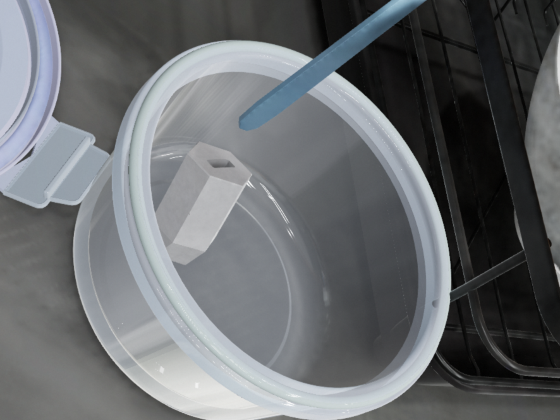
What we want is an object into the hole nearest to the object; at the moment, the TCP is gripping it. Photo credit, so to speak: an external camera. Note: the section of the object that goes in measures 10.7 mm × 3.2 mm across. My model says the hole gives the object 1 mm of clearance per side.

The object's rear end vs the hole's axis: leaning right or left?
right
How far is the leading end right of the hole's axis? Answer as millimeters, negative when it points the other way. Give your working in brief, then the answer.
Leading end at [241, 127], hole at [220, 163]
Gap along the axis ≈ 17.3 mm
Pushed straight in, it lands at [221, 163]
Its miss has a component of 0.9 px right
Scale that way ≈ 2.62 px/mm
Offset = 0.9 / 2.62 = 0.3 mm
So: +0.3
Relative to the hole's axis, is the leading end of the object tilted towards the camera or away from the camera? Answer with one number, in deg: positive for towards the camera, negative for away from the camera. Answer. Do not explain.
-7
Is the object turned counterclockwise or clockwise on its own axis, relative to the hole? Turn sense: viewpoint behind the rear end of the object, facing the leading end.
clockwise
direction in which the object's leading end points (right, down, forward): [-0.70, 0.50, 0.51]
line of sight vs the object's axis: 62°
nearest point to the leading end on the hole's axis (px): [241, 126]
